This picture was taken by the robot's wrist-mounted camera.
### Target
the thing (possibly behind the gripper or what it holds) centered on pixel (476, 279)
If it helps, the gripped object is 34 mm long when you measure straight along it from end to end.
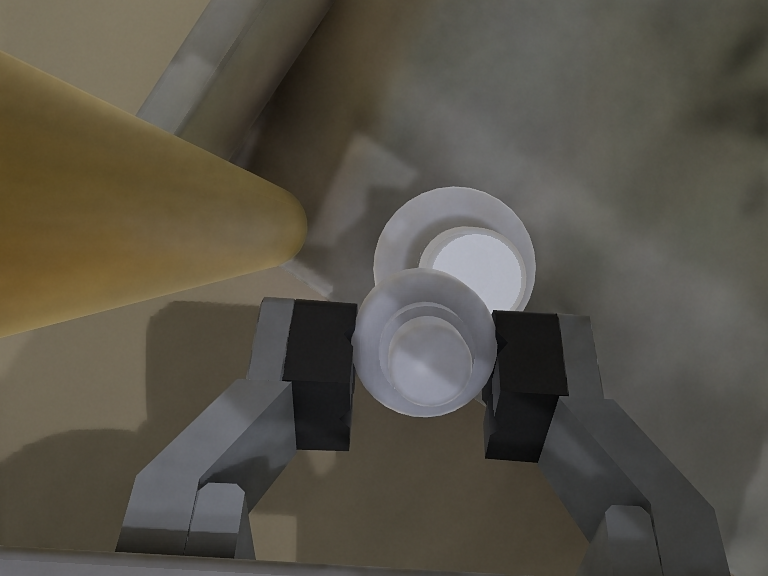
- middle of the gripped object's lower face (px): (420, 333)
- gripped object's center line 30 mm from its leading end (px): (429, 361)
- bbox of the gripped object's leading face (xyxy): [355, 267, 486, 398]
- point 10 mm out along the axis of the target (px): (482, 282)
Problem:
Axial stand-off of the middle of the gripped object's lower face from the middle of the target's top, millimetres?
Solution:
Hard to tell when looking along the axis: about 0 to 12 mm. A look from the side would settle it.
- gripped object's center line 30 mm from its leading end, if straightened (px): (428, 360)
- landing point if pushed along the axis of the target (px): (420, 331)
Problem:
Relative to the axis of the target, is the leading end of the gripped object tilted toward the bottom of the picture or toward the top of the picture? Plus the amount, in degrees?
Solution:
0°
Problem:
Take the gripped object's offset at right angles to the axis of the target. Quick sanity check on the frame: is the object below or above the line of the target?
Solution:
Below
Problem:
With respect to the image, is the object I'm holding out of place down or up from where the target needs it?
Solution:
down
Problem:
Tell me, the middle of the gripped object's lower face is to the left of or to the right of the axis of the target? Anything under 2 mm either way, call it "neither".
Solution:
left
